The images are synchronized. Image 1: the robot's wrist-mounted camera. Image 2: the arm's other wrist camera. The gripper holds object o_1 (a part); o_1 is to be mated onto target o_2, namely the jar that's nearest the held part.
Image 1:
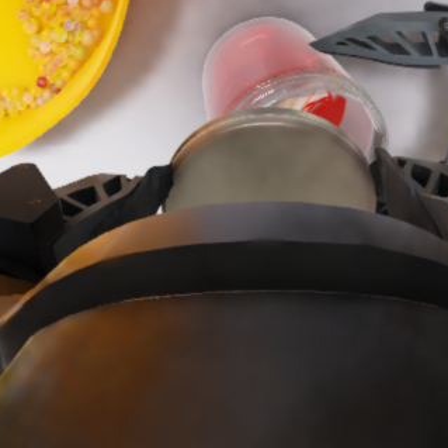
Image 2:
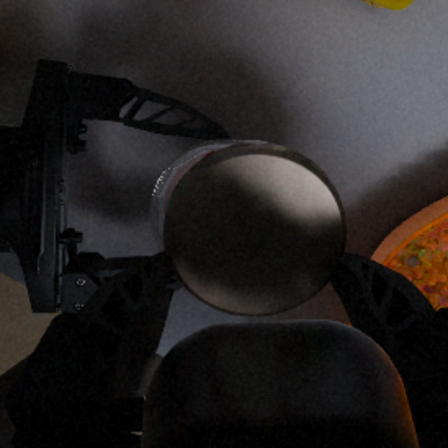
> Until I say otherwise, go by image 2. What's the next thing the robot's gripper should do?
Swing the part's back end 12° left and 9° up in the image, pivoting on its leading end. Shift the part 22.9 mm left and 1.0 mm up in the image. Then slide it straight on.
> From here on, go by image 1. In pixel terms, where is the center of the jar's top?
(308, 167)
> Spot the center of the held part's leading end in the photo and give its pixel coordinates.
(268, 203)
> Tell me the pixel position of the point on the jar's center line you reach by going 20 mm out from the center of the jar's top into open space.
(322, 196)
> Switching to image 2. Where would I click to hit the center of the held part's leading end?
(255, 230)
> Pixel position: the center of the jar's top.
(220, 218)
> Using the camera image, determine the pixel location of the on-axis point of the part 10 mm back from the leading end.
(256, 239)
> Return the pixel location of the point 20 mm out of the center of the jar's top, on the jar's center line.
(209, 227)
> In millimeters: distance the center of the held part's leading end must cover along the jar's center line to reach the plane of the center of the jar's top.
19.3 mm
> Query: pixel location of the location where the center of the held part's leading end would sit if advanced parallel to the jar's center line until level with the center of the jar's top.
(262, 222)
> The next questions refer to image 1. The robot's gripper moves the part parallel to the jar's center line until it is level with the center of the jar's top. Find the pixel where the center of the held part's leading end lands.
(259, 173)
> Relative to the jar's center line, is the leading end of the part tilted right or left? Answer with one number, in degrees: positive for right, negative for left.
9
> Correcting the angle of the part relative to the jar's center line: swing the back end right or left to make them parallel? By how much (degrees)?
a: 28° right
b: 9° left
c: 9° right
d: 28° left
c
